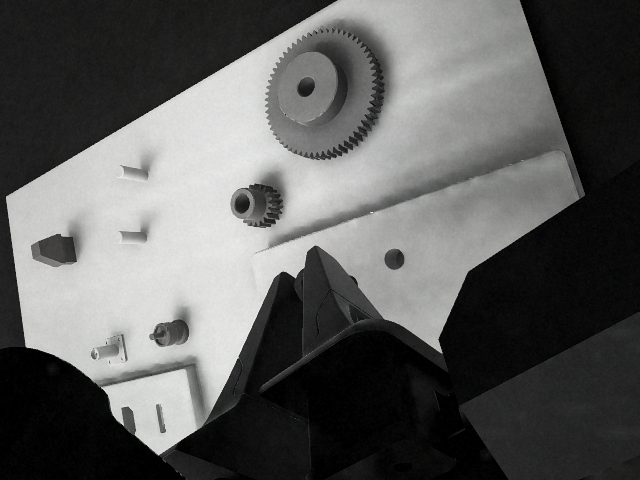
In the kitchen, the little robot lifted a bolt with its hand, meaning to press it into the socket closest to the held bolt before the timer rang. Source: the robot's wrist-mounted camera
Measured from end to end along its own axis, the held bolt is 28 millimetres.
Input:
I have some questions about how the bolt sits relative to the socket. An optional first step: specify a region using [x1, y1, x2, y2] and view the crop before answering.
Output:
[310, 210, 440, 340]
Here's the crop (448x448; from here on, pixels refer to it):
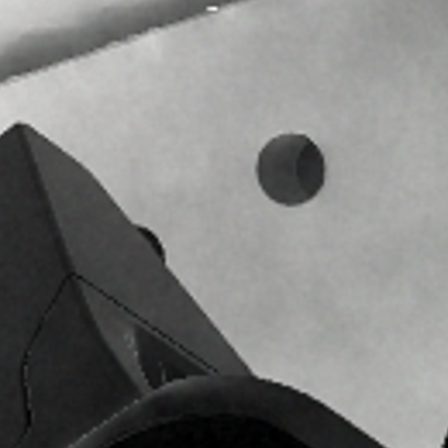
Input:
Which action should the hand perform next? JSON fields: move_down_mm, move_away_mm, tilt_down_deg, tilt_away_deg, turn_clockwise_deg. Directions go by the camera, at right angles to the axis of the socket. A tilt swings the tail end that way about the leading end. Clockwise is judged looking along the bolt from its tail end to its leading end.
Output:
{"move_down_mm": -9.6, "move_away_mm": -6.4, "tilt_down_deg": 3, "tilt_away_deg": 0, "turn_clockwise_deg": 0}
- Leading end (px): (132, 260)
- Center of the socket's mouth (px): (290, 169)
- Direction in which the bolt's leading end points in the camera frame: [0.50, 0.09, 0.86]
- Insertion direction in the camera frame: [0.49, 0.03, 0.87]
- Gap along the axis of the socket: 33.4 mm
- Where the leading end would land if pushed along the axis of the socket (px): (248, 247)
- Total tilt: 3.2 degrees
